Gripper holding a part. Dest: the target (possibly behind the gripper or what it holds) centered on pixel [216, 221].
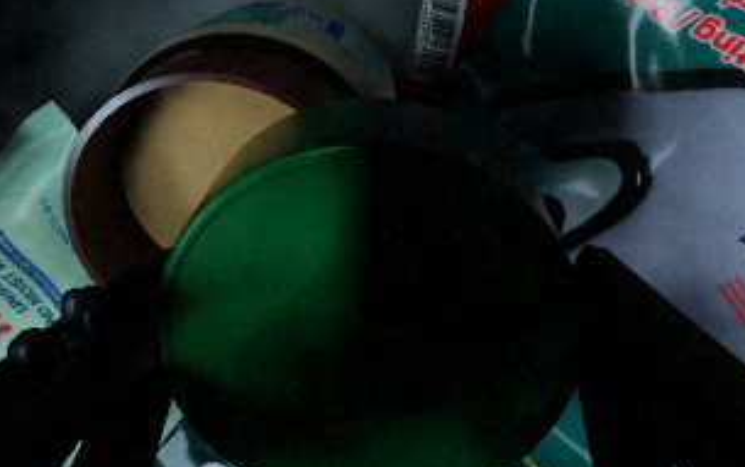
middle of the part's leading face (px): (373,269)
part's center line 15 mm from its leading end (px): (369,322)
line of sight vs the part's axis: 33°
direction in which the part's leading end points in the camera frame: [0.02, -0.27, 0.96]
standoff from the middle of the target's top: 3.2 mm
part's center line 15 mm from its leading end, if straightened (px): (368,324)
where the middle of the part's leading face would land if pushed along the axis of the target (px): (374,259)

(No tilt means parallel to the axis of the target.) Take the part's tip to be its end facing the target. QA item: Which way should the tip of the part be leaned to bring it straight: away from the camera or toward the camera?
The tip should be leaned 2° toward the camera.

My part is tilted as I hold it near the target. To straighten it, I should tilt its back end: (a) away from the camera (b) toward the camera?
a

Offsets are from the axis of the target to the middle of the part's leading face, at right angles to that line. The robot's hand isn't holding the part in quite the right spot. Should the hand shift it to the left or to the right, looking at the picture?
It should shift it to the left.

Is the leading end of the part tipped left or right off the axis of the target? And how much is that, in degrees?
0°
